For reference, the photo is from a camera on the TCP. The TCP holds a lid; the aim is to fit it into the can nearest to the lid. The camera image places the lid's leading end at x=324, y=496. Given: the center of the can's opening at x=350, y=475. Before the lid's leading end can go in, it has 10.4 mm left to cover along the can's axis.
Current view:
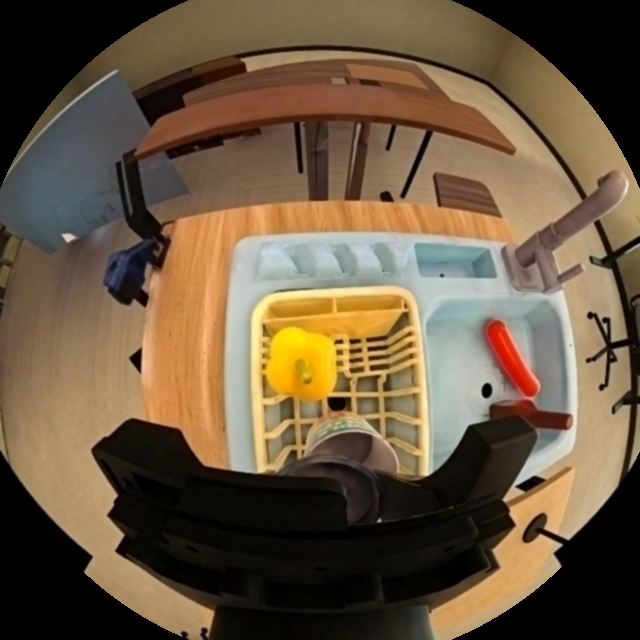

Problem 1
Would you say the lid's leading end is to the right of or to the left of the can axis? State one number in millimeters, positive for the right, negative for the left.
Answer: -17.7
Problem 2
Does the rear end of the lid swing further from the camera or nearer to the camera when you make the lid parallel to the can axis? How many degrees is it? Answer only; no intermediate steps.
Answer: nearer, 5 degrees
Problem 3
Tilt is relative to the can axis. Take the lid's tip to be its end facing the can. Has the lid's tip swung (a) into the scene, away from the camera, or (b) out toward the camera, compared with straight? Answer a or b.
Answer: b
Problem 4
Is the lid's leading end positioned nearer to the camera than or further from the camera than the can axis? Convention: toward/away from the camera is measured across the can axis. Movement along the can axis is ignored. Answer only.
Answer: further
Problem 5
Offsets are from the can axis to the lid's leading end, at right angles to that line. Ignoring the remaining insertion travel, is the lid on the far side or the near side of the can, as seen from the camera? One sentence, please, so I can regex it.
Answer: It is on the far side.
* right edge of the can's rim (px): x=397, y=464
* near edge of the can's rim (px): x=343, y=432
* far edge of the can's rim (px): x=356, y=513
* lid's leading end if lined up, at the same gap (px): x=353, y=482
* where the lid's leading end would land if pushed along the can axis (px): x=323, y=488
